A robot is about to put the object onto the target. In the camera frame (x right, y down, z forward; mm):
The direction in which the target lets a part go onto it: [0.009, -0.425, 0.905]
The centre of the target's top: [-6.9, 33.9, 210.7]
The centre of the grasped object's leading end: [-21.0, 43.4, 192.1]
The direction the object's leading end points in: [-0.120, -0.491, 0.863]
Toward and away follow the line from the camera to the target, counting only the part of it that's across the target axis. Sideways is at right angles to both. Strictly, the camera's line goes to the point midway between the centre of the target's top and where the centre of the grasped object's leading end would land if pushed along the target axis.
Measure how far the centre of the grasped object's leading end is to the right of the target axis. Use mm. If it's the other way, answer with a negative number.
-13.6
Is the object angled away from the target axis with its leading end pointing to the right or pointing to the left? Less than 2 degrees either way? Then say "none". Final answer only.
left
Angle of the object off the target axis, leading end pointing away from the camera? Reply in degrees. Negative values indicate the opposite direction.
-4
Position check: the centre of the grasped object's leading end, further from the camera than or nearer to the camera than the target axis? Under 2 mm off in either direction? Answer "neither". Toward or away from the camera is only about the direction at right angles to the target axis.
further
